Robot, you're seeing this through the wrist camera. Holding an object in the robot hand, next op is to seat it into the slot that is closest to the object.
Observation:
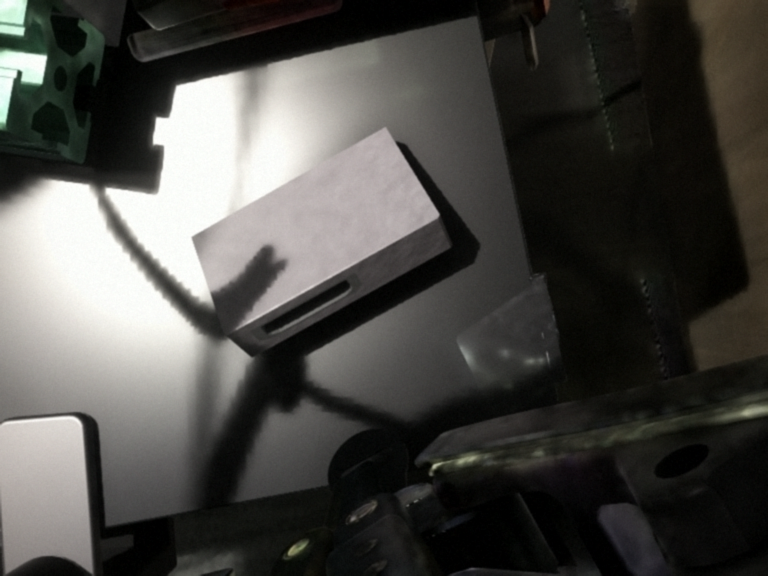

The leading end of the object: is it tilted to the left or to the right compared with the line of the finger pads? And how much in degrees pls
0°
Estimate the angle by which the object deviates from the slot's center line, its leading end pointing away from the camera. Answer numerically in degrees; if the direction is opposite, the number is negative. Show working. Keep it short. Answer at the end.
If it were straight, the object would be seen about 66° from end-on
It's seen about 51° from end-on
Its rear end leans 66 - 51 = 15° nearer to the camera, so its leading end points further from the camera
So: 15
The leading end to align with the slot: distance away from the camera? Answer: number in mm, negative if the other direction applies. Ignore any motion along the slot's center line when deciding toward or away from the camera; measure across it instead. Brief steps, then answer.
Leading end at (355, 435), slot at (307, 308)
Gap along the axis ≈ 33.1 mm
Pushed straight in, it lands at (312, 334)
Its miss has a component of 25.6 px further from the camera
Scale that way ≈ 1.97 px/mm
Offset = 25.6 / 1.97 = 13.0 mm
So: -13.0
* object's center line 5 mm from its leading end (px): (361, 449)
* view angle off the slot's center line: 56°
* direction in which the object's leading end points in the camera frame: [-0.32, -0.59, 0.74]
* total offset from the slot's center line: 13.1 mm
